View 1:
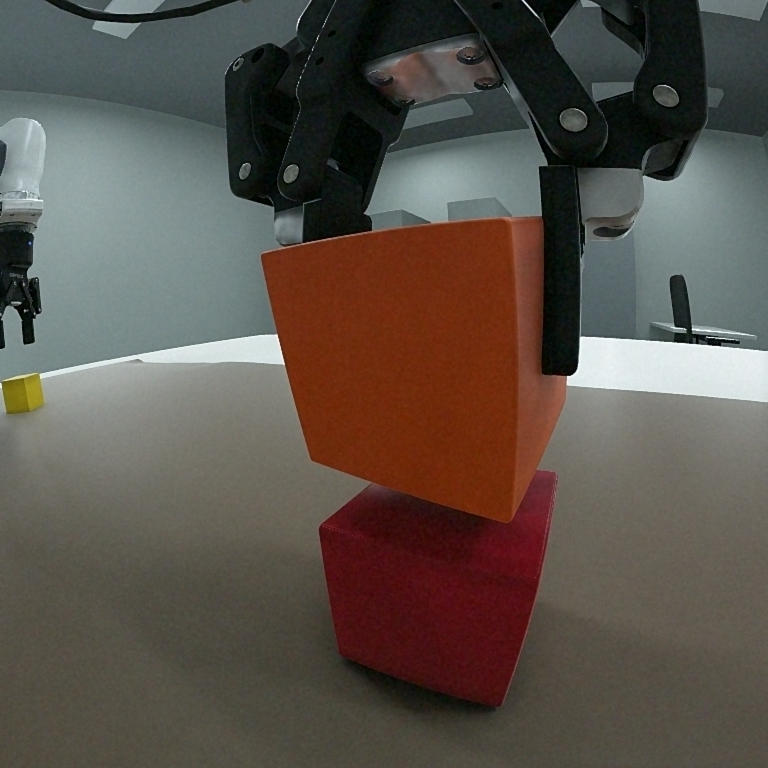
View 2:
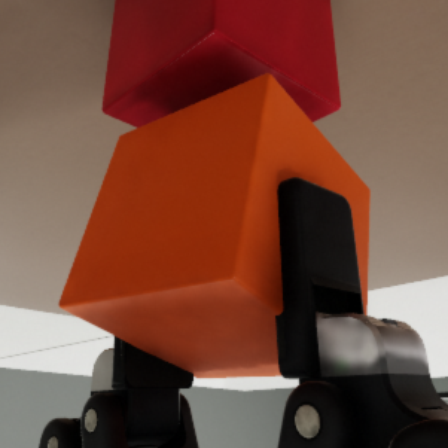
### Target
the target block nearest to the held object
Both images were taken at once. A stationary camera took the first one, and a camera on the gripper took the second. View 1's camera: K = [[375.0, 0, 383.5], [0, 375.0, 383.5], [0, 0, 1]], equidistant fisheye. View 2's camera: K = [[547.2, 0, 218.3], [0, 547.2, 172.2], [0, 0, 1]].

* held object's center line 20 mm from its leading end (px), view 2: (232, 225)
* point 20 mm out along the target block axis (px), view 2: (219, 176)
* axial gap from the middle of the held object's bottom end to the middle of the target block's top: 15 mm
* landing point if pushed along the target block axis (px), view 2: (244, 114)
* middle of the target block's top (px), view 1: (455, 498)
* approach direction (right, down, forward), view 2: [0.01, -0.90, 0.44]
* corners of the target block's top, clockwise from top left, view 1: (314, 525), (406, 450), (559, 469), (541, 579)
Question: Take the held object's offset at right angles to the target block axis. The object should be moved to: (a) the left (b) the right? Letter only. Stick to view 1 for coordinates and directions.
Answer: b
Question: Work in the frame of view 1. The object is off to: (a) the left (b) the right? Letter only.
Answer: a
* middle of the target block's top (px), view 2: (220, 112)
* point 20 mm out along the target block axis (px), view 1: (457, 420)
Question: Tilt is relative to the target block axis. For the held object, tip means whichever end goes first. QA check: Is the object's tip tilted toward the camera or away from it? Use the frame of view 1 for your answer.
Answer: The tip is tilted 12.6° away from the camera.
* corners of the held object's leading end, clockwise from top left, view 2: (118, 134), (269, 69), (371, 188), (228, 223)
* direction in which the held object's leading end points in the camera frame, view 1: [0.14, 0.91, 0.39]
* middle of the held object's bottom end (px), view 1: (448, 432)
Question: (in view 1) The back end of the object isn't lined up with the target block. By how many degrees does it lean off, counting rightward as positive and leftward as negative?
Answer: -4.0°
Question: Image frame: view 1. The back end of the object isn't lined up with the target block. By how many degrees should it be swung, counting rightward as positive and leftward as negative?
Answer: +4.0°
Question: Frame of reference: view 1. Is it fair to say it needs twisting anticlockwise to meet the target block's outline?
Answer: Yes
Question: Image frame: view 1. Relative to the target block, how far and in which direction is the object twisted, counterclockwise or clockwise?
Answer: It's twisted 8.5° clockwise.
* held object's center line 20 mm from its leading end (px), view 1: (442, 356)
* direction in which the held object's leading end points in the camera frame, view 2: [0.18, -0.80, 0.57]
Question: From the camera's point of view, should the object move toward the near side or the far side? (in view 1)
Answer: Toward the near side.
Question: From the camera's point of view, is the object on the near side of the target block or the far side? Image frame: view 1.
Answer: The far side.
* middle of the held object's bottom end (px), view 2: (244, 161)
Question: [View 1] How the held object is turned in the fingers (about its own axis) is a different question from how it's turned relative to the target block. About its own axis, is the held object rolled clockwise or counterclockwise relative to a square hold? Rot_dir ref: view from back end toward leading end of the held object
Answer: clockwise
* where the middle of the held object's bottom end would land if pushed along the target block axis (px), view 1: (447, 485)
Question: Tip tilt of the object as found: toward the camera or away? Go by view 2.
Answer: As found, the tip is tilted 9.2° away from the camera.
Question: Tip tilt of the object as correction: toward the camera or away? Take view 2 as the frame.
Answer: As correction, the tip should be tilted 9.2° toward the camera.
